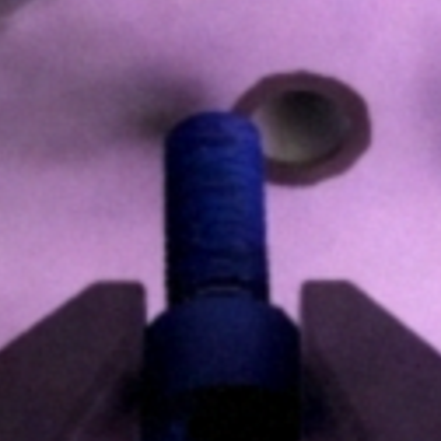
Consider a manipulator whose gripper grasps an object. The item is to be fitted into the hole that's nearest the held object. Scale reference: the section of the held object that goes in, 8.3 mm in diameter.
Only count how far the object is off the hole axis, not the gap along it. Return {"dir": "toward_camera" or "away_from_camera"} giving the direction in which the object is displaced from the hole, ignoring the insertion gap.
{"dir": "toward_camera"}
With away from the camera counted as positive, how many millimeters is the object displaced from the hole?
-2.8 mm
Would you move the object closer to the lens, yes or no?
No
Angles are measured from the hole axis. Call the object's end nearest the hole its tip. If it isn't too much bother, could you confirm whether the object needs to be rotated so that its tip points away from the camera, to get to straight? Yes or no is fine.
Yes
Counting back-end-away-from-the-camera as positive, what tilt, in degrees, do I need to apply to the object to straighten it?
-8 degrees
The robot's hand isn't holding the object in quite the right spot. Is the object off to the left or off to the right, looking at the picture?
It's off to the left.
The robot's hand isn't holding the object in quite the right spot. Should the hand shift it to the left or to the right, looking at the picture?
It should shift it to the right.
